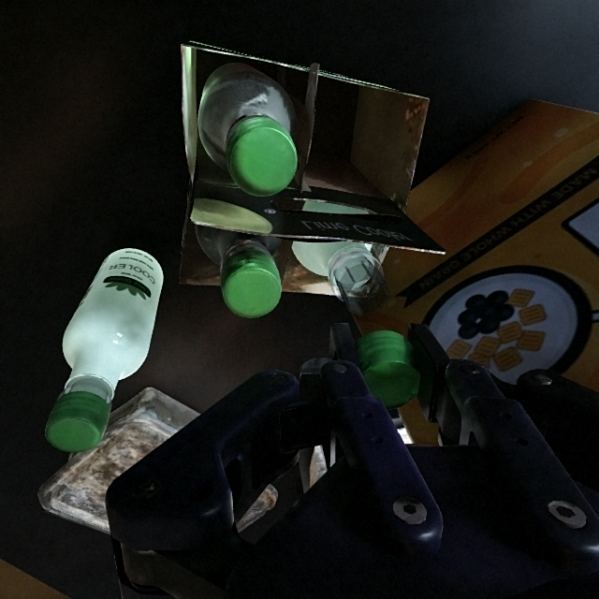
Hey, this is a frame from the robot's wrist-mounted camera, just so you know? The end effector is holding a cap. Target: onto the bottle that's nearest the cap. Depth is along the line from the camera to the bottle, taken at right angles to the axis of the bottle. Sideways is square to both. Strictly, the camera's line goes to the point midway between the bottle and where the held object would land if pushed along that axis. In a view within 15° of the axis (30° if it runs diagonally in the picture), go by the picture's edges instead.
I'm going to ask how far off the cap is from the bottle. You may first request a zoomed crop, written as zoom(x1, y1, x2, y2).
zoom(270, 240, 460, 430)
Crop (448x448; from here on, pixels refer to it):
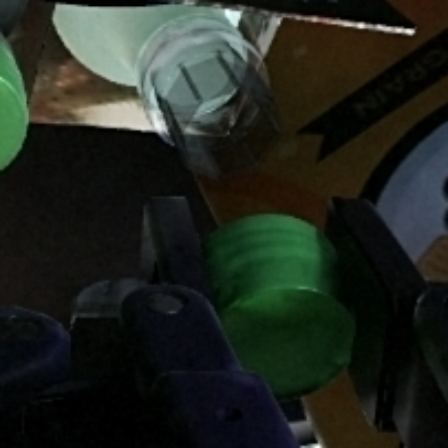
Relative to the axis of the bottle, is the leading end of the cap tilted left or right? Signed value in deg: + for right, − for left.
9
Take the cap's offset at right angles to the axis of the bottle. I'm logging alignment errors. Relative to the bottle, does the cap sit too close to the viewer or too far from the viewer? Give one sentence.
It sits too far from the viewer.
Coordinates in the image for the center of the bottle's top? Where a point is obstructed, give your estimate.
(230, 133)
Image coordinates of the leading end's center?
(259, 272)
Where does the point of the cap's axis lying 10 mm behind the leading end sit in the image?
(270, 314)
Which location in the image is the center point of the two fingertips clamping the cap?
(255, 252)
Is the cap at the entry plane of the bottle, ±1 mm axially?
No
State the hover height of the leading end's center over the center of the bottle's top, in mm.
30.6 mm
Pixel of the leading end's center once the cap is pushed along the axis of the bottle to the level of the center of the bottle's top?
(209, 172)
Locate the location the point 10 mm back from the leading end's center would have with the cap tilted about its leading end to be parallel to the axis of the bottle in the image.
(280, 311)
